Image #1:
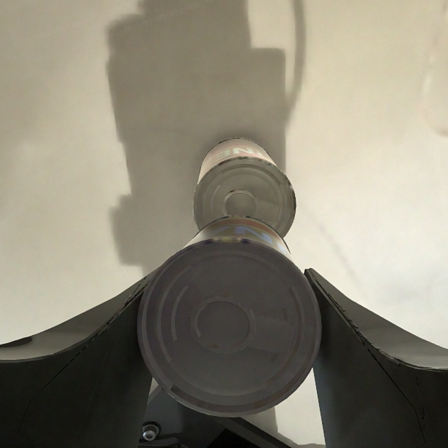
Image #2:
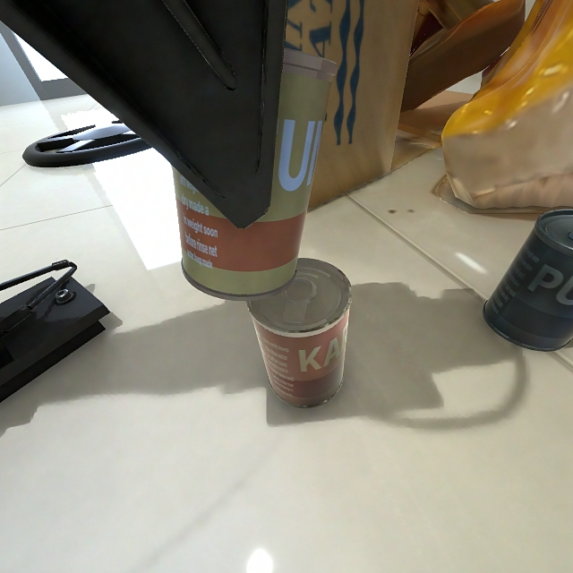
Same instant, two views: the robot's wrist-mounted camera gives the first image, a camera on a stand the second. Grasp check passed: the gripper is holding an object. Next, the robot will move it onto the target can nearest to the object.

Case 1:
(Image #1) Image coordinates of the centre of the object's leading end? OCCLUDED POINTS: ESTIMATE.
[238, 268]

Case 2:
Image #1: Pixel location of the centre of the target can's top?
[244, 208]

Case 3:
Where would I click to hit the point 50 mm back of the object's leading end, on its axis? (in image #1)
[233, 298]

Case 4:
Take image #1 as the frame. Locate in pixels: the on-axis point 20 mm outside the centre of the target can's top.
[247, 221]

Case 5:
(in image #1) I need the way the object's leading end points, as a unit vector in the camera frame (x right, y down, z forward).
[0.03, -0.08, 1.00]

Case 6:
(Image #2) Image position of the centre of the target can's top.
[298, 289]

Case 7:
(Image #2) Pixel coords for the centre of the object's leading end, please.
[241, 264]

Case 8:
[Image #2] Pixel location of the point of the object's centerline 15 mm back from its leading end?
[242, 236]

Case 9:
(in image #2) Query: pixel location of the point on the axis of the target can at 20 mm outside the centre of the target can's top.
[295, 258]

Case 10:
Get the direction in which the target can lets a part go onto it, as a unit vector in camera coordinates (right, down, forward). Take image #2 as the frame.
[0.09, 0.72, 0.68]

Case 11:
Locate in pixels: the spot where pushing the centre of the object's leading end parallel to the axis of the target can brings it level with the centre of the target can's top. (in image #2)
[247, 288]

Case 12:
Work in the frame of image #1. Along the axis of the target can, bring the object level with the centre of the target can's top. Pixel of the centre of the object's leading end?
[236, 255]

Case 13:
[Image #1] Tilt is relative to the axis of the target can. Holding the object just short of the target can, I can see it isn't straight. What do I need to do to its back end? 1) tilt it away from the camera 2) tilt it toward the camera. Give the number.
1

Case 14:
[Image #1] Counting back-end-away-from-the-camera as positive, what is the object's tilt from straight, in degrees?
-14 degrees

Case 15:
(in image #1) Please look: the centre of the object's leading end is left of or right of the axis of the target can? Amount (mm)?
left, 8.3 mm

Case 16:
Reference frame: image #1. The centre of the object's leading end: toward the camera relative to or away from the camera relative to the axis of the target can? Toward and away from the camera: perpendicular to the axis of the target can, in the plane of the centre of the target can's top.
away

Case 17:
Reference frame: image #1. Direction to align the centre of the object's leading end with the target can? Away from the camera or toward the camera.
toward

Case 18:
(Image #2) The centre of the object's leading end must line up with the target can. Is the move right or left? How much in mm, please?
right, 25.5 mm

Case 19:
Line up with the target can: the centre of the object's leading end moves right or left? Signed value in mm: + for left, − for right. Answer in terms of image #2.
-25.5
